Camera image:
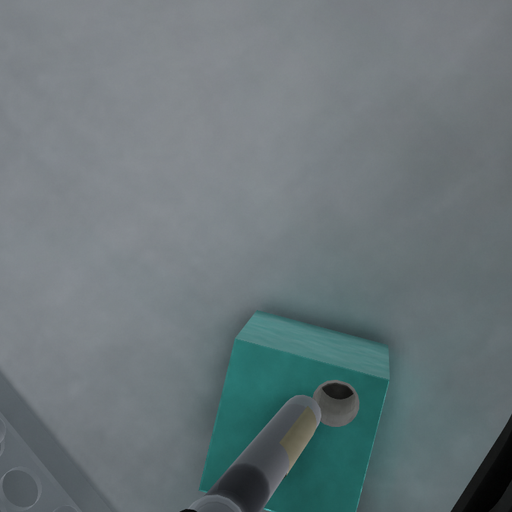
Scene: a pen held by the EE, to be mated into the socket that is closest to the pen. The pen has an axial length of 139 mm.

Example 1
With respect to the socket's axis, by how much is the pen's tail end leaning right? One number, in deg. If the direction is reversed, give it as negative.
-6
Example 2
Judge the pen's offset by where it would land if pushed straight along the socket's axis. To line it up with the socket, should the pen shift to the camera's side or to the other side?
the camera's side
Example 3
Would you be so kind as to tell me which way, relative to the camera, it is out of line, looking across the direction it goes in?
Away from the camera
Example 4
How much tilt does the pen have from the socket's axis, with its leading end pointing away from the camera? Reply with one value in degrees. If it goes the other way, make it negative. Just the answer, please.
1
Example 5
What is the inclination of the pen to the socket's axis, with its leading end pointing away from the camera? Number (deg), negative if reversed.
1
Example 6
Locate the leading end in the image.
(304, 411)
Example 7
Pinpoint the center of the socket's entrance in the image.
(335, 403)
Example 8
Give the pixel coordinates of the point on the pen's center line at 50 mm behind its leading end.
(258, 470)
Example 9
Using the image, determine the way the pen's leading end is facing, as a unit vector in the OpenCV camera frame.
[0.23, -0.01, 0.97]
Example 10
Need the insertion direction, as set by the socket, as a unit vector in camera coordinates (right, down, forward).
[0.13, -0.05, 0.99]
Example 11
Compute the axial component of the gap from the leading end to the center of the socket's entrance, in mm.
2.6 mm
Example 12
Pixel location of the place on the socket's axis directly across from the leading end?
(334, 405)
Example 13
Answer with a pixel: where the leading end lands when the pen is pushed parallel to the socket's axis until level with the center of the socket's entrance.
(305, 408)
